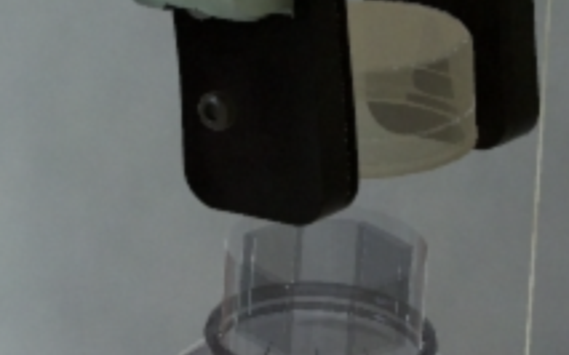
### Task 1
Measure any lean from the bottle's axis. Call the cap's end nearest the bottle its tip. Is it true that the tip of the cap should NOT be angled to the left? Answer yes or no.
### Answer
no
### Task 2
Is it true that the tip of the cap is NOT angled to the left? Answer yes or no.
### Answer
yes
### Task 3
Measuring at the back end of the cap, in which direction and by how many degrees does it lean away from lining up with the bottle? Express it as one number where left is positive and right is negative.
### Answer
+4°
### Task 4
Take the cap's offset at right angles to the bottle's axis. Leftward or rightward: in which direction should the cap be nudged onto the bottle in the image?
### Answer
Leftward
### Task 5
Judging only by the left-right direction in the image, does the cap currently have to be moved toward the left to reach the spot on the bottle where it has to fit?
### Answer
Yes
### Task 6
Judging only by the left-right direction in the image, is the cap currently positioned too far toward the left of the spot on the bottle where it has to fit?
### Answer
No
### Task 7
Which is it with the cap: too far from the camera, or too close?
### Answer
Too close to the camera, 2.4 mm.
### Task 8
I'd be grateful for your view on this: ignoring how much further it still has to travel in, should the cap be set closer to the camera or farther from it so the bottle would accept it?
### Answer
farther
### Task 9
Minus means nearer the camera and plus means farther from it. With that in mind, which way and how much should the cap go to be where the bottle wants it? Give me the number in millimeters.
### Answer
+2.4 mm
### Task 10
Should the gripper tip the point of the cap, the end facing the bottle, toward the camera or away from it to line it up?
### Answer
Away from it
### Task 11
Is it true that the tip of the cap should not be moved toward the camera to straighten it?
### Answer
Yes
